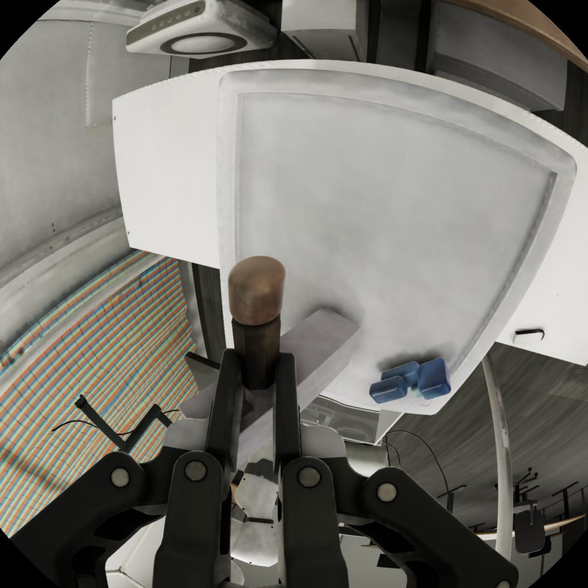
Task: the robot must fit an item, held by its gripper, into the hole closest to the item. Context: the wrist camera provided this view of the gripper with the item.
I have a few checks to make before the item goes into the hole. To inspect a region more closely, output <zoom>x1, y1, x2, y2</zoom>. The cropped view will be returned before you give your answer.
<zoom>150, 230, 380, 460</zoom>
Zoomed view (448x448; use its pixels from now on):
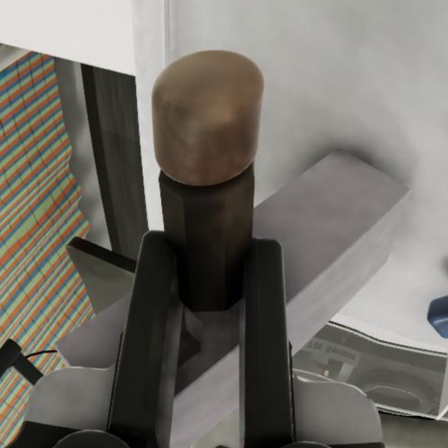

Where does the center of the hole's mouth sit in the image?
x=163, y=336

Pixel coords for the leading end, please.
x=212, y=286

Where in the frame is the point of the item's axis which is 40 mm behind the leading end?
x=202, y=115

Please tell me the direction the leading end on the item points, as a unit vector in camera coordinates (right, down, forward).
[-0.06, 0.81, 0.58]

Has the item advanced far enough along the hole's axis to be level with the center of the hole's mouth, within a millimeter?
No

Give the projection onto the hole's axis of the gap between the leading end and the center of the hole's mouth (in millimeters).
10 mm

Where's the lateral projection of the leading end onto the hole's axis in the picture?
x=158, y=308

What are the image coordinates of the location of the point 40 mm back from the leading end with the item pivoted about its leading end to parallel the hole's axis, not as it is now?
x=207, y=114

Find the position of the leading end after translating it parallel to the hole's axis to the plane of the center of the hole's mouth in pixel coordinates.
x=213, y=315

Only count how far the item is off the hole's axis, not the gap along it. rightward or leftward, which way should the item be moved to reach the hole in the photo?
leftward

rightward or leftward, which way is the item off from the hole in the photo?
rightward

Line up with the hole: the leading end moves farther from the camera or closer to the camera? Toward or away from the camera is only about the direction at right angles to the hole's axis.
Closer

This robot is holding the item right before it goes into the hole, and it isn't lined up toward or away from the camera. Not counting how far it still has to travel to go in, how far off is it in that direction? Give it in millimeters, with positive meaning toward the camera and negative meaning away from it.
-4 mm
